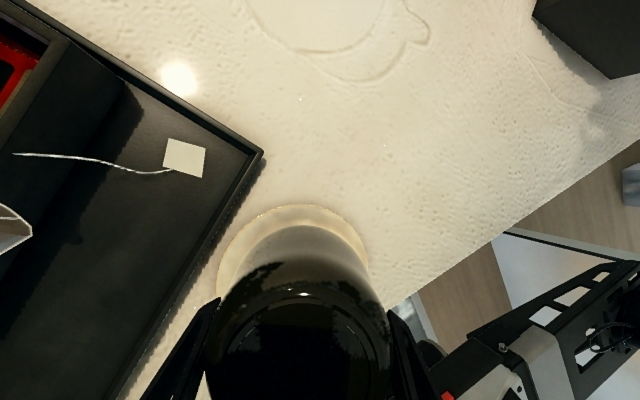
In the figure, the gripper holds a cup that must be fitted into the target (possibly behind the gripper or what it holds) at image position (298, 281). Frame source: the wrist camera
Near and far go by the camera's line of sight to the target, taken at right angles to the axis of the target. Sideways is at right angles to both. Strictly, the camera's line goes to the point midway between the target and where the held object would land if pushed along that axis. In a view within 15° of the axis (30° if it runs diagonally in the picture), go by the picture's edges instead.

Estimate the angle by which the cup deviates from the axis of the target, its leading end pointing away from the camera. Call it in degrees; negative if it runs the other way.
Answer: 10.7

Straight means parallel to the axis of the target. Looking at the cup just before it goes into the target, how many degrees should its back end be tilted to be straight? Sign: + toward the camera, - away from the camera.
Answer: -10.7°

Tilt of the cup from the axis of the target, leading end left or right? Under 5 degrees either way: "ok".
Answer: right

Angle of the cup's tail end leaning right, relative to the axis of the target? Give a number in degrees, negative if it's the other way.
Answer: -10.0

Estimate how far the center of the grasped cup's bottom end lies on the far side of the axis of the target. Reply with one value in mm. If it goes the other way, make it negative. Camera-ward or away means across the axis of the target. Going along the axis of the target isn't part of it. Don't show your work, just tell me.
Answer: -1.4

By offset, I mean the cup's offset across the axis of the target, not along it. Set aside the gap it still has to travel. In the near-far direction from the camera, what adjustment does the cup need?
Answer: Move it farther from the camera.

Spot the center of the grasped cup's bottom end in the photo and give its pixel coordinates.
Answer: [302, 287]

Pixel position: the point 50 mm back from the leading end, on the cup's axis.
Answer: [301, 322]

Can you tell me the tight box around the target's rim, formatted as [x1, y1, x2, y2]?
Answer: [221, 209, 364, 349]

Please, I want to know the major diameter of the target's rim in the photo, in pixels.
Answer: 149 px

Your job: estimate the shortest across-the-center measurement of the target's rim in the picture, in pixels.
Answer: 133 px

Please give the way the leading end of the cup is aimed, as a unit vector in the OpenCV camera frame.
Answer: [-0.06, -0.03, 1.00]

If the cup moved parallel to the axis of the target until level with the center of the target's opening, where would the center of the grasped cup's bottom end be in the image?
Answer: [297, 279]

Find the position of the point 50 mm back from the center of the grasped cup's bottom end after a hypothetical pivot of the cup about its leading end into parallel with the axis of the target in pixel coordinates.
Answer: [324, 328]

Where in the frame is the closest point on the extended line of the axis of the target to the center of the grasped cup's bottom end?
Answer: [302, 289]

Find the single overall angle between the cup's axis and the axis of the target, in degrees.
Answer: 14.6 degrees
